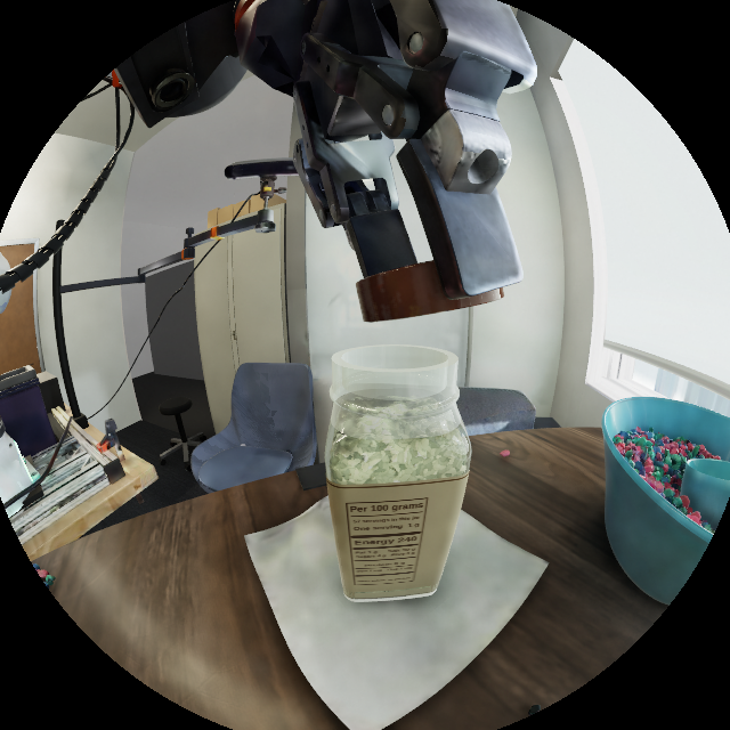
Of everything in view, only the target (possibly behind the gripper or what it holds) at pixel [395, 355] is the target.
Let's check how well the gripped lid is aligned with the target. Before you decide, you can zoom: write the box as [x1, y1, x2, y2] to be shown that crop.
[270, 210, 560, 500]
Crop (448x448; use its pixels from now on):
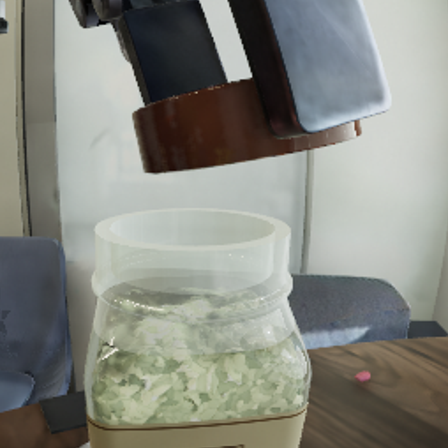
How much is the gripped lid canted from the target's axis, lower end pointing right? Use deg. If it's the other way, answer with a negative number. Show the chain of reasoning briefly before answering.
Lower end at x=252, y=150
10 mm back along its center line: x=242, y=101
If it were straight, that would be at x=252, y=100
The difference has a component of 9.9 px left
At about 4.98 px/mm, that's 9.9 / 4.98 = 2.0 mm
Its tail end leans asin(2.0 / 10) = 12° that way, so its lower end points right
=> 12
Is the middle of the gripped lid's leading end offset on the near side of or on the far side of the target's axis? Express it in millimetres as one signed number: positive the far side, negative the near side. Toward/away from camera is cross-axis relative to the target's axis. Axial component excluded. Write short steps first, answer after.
Lower end at x=252, y=150, target at x=192, y=224
Gap along the axis ≈ 14.2 mm
Pushed straight on, it lands at x=251, y=219
Its miss has a component of 6.6 px to the far side
Scale that way ≈ 1.01 px/mm
Offset = 6.6 / 1.01 = 6.5 mm
=> 6.5
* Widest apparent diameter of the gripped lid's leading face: 221 px
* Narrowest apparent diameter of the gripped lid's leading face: 19 px
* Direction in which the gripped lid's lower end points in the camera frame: [0.22, 0.95, 0.24]
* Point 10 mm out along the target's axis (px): x=192, y=172
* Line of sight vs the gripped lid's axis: 86 degrees
